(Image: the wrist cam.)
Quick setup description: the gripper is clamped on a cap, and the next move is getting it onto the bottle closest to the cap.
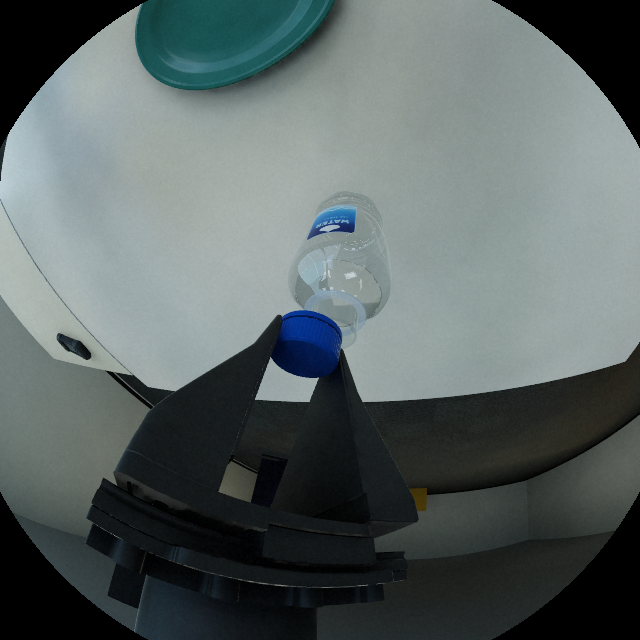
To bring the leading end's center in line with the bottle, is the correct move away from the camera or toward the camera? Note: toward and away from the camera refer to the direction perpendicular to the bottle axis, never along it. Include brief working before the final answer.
Leading end at (309, 333), bottle at (331, 334)
Gap along the axis ≈ 3.9 mm
Pushed straight on, it lands at (311, 327)
Its miss has a component of 3.2 px toward the camera
Scale that way ≈ 1.39 px/mm
Offset = 3.2 / 1.39 = 2.3 mm
=> Away
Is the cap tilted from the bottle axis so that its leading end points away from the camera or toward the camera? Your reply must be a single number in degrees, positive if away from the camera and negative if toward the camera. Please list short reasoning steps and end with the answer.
Leading end at (309, 333)
10 mm back along its center line: (305, 351)
If it were straight, that would be at (305, 351)
The difference has a component of 0.2 px away from the camera
At about 1.34 px/mm, that's 0.2 / 1.34 = 0.1 mm
Its rear end leans asin(0.1 / 10) = 1° that way, so its leading end points toward the camera
=> -1
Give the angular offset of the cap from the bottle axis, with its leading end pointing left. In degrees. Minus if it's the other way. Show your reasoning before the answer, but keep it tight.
Leading end at (309, 333)
10 mm back along its center line: (305, 351)
If it were straight, that would be at (305, 351)
The difference has a component of 0.3 px left
At about 2.32 px/mm, that's 0.3 / 2.32 = 0.1 mm
Its rear end leans asin(0.1 / 10) = 1° that way, so its leading end points right
=> -1
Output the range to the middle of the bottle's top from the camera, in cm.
11.8 cm
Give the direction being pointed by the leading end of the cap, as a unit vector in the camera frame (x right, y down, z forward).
[0.17, -0.72, 0.67]
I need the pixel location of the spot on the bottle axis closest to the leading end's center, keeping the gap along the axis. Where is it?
(330, 341)
